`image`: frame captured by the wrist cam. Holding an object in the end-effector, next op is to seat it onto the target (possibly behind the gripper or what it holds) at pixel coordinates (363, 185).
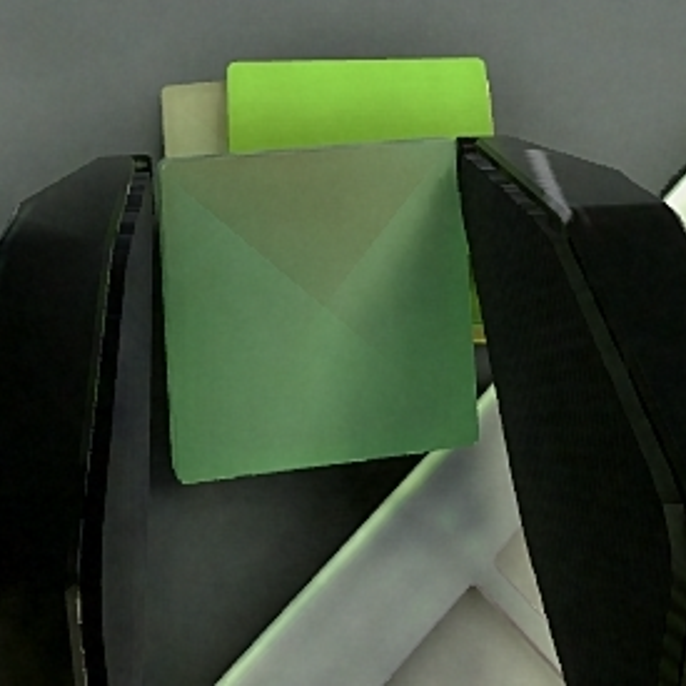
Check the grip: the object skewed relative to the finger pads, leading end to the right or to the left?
left
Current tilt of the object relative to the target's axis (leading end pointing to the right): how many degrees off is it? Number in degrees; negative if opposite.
-11
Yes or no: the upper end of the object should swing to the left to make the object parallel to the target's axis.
yes
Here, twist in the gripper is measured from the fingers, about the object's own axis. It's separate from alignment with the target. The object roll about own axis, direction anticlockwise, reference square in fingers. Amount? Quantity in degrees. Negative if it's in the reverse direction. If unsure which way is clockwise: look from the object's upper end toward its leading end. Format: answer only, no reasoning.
3
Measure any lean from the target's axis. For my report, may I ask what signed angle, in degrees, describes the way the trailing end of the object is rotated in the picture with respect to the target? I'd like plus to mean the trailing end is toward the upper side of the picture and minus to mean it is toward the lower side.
-21°
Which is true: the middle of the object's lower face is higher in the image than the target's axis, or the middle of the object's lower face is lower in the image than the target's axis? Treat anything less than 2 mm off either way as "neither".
lower
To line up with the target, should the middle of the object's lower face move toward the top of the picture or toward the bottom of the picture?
up
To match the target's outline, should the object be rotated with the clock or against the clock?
with
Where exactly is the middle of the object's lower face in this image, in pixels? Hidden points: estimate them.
x=314, y=298
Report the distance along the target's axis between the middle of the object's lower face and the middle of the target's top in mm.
8.8 mm
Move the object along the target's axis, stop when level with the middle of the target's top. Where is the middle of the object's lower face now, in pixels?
x=309, y=315
